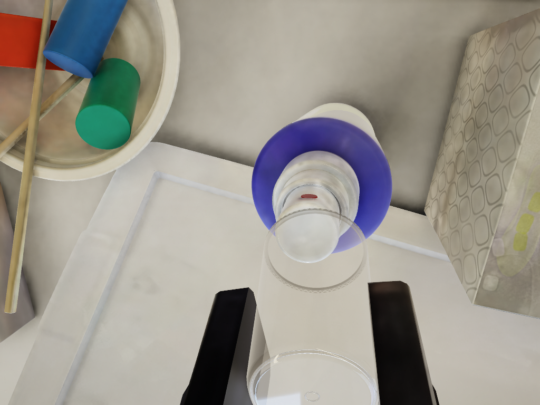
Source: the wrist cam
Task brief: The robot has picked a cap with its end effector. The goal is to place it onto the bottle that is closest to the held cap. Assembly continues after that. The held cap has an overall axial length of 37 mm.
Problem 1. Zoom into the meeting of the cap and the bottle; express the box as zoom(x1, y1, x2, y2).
zoom(190, 135, 460, 405)
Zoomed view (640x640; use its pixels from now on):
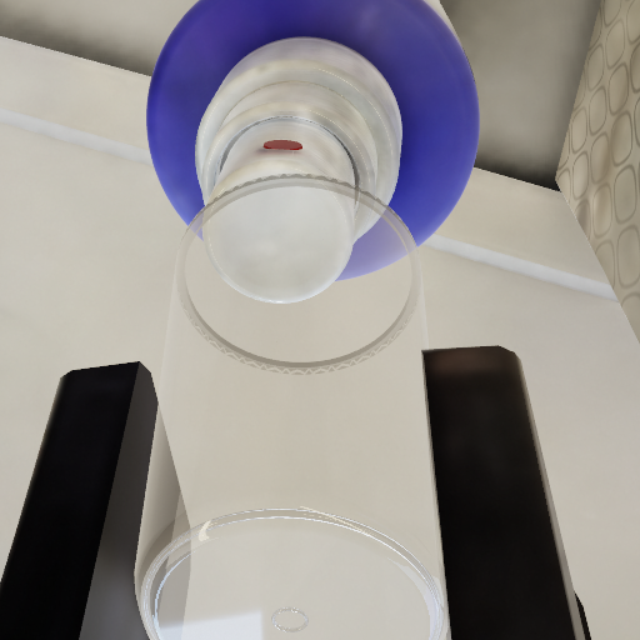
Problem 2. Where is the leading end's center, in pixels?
(297, 276)
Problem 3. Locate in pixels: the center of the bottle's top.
(276, 235)
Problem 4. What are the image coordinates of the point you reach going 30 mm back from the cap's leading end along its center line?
(291, 534)
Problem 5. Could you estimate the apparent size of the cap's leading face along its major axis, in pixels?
245 px
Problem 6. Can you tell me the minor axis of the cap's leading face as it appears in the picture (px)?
195 px
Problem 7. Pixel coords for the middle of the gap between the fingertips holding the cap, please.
(294, 434)
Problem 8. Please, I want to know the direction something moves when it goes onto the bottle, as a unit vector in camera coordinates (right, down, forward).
[0.17, -0.24, 0.95]
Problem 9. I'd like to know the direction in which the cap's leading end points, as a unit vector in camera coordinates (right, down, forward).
[0.10, -0.52, 0.85]
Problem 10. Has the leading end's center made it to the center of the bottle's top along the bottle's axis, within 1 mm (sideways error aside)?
no
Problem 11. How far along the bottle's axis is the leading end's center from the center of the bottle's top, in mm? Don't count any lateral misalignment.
11.9 mm
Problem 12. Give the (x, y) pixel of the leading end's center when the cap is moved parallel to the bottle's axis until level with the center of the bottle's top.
(306, 237)
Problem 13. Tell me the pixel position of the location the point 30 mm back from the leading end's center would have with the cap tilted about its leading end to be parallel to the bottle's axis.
(261, 428)
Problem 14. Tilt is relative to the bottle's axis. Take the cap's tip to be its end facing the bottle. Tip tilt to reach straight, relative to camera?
16° away from the camera.
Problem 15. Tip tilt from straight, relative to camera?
16° toward the camera.
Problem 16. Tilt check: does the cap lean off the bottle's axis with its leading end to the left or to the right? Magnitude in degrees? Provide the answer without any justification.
left, 8 degrees
